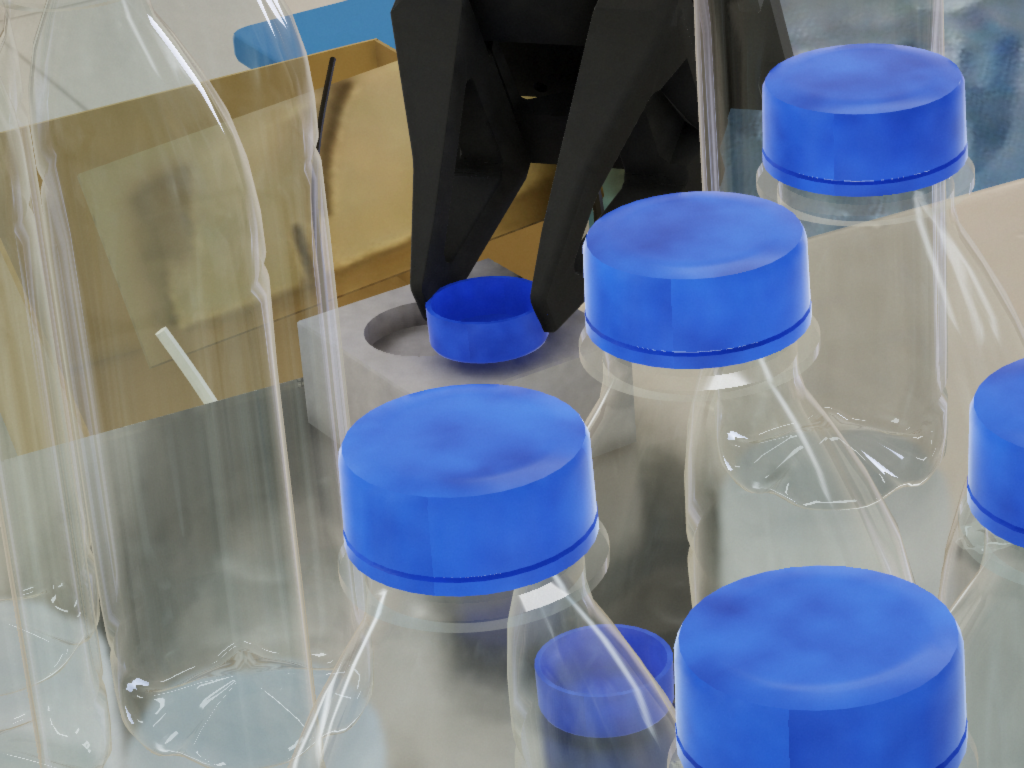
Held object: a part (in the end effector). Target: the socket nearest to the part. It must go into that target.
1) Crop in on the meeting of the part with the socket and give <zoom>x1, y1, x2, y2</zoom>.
<zoom>300, 160, 750, 610</zoom>
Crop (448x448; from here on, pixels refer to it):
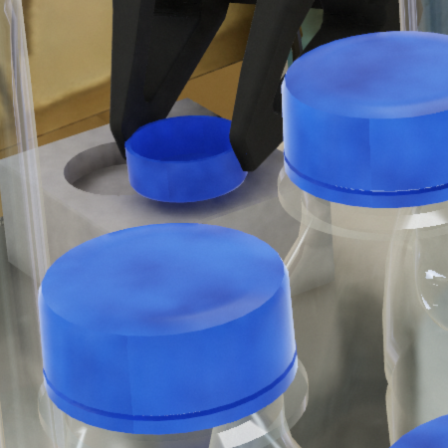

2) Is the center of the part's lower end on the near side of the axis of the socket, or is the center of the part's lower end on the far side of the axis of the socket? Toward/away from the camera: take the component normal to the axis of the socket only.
near side

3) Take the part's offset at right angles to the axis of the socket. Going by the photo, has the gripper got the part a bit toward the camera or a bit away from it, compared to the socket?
A bit toward the camera, 16.9 mm.

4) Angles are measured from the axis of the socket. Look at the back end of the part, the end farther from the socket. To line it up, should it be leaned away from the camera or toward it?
Toward it
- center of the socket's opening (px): (127, 167)
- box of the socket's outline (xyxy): [63, 140, 191, 195]
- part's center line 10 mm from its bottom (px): (185, 142)
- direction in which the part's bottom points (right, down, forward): [0.08, 0.91, 0.41]
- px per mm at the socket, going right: 4.0
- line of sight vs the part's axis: 66.3 degrees
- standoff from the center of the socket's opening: 3.0 mm
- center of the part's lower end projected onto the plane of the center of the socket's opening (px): (189, 191)
